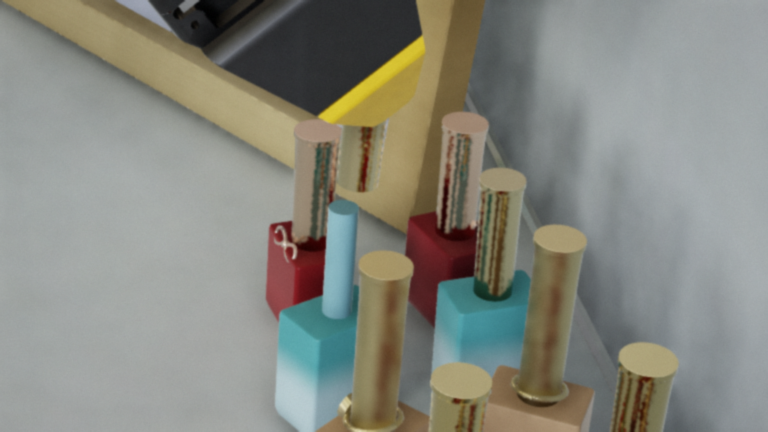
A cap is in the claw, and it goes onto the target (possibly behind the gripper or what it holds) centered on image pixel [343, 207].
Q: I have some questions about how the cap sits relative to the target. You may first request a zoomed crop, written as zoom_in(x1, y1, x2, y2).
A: zoom_in(290, 100, 430, 240)
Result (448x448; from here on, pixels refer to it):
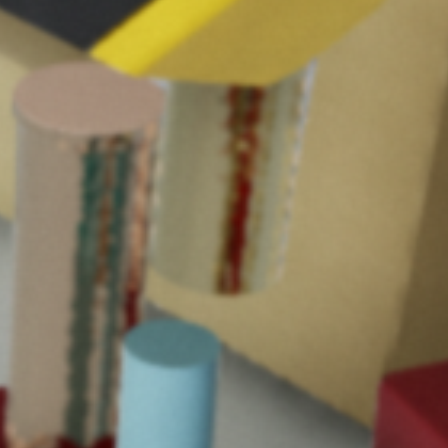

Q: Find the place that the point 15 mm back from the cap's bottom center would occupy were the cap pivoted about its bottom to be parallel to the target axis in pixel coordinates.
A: (225, 123)

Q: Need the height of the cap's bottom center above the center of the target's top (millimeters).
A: 10.5 mm

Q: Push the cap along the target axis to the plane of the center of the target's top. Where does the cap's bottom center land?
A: (208, 361)

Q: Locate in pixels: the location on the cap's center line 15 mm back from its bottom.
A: (232, 121)

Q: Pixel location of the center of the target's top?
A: (172, 343)

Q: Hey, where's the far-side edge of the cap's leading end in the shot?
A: (217, 234)

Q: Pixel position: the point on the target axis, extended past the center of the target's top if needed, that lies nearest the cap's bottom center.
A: (179, 247)

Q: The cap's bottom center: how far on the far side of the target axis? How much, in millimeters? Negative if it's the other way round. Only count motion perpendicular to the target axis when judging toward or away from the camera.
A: -2.8

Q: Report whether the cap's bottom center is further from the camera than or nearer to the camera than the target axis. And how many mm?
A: nearer, 2.8 mm

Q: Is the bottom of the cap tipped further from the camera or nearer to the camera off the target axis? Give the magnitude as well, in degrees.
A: nearer, 2°

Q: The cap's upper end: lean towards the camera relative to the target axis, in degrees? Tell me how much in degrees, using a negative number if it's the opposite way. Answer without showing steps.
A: -2

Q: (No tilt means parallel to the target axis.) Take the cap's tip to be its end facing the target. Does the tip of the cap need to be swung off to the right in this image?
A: Yes.

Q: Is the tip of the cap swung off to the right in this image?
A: No.

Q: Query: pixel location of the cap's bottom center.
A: (215, 264)
